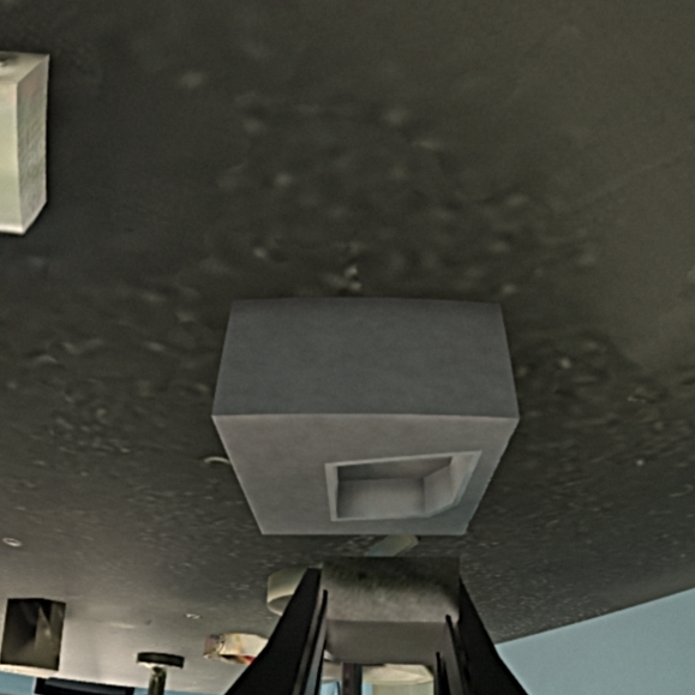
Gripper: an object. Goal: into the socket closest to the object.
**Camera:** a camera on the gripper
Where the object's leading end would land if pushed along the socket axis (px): (385, 489)
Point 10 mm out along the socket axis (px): (398, 522)
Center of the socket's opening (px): (397, 489)
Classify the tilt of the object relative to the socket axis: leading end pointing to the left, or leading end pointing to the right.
Right
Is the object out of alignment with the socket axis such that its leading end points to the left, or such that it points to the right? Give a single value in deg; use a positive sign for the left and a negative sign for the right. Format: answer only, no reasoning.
-4
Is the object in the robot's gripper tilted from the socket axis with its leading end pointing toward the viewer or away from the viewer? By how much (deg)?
Away, 1°
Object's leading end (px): (386, 576)
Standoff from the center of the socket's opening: 25.9 mm
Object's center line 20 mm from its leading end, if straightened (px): (388, 650)
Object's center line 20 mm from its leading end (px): (382, 650)
